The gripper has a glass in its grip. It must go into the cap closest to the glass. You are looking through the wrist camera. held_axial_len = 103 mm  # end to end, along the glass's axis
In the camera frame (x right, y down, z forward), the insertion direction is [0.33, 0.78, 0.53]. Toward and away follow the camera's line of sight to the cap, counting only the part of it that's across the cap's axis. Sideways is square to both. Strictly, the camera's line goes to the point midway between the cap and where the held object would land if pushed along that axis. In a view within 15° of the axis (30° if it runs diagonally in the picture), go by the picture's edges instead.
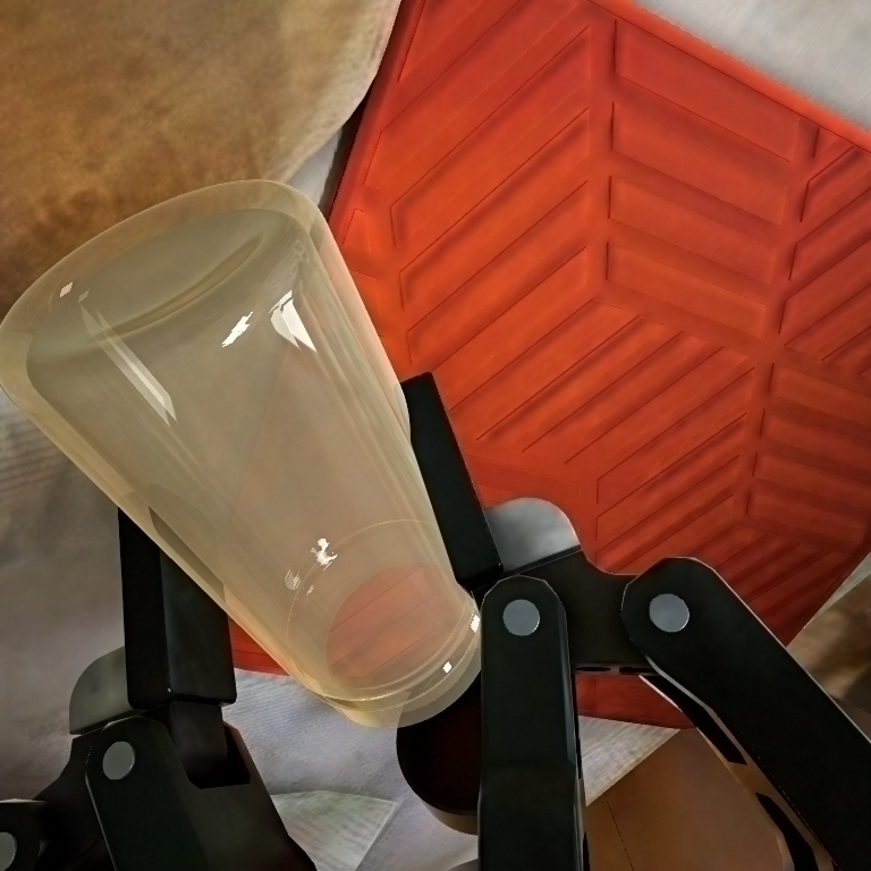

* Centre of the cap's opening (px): (479, 721)
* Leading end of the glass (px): (401, 632)
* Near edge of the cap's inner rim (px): (521, 794)
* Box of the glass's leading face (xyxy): [315, 553, 493, 728]
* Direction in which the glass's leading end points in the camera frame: [0.29, 0.68, 0.67]
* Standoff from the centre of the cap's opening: 45.2 mm
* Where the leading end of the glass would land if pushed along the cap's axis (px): (460, 734)
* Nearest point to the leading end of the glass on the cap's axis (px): (423, 618)
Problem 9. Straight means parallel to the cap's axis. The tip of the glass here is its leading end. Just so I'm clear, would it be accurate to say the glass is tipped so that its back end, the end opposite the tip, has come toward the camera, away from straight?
Yes
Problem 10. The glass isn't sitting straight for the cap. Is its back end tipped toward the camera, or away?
Toward
